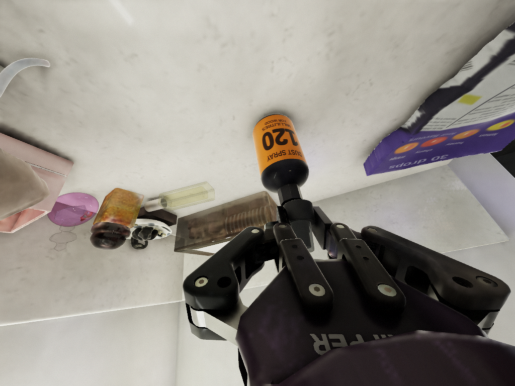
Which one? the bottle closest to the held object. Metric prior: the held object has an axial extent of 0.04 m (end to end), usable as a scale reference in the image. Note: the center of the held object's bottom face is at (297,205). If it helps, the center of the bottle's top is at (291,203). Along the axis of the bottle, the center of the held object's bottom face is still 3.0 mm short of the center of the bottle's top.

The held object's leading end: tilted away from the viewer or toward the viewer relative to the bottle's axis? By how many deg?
away, 2.9°
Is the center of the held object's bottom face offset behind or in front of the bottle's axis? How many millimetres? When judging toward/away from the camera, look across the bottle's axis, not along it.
Can't tell exactly from this view: probably between 4 mm in front and 6 mm behind. I'd look again from closer, or from another side.
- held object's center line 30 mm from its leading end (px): (302,238)
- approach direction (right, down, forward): [-0.15, -0.86, 0.48]
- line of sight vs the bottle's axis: 66.6°
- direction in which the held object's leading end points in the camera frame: [-0.02, -0.87, 0.50]
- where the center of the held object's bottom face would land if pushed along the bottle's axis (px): (296,202)
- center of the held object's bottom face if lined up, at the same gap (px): (292,206)
